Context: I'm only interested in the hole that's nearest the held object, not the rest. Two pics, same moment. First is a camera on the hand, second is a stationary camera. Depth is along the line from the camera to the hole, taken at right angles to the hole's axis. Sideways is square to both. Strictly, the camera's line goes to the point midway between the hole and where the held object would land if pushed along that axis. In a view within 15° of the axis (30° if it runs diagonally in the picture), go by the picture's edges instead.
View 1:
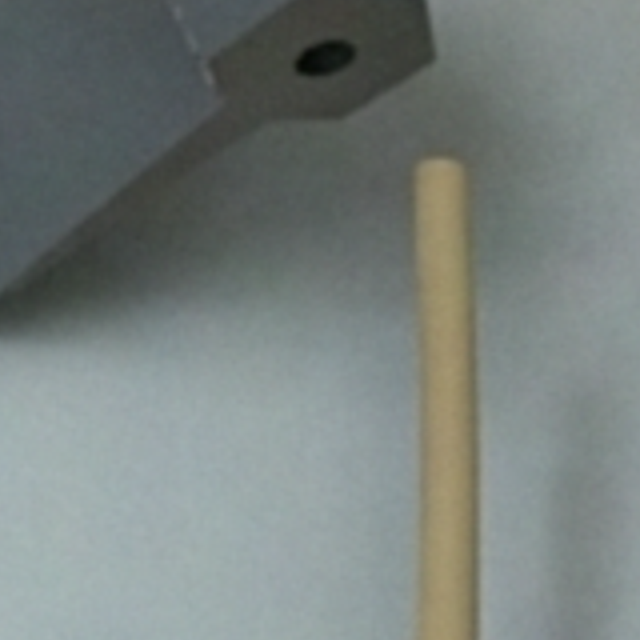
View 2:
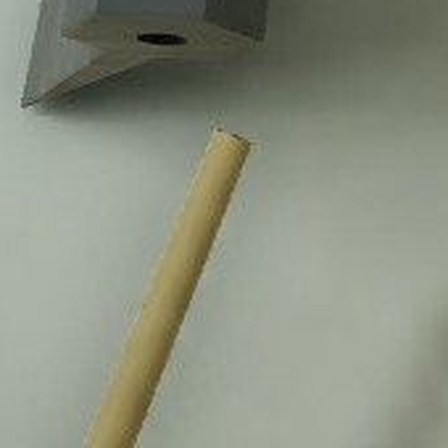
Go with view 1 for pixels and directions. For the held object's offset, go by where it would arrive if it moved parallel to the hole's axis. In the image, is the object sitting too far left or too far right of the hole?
Right
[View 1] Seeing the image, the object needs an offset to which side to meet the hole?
The left
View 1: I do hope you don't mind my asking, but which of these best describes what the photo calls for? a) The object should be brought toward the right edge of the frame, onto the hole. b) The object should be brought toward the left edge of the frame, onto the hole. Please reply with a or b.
b
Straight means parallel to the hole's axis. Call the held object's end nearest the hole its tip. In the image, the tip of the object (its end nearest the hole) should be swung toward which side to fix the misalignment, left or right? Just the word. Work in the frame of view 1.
left
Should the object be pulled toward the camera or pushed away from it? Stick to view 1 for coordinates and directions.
pulled
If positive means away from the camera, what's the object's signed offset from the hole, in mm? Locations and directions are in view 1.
+7.8 mm
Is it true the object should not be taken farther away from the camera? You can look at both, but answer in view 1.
Yes
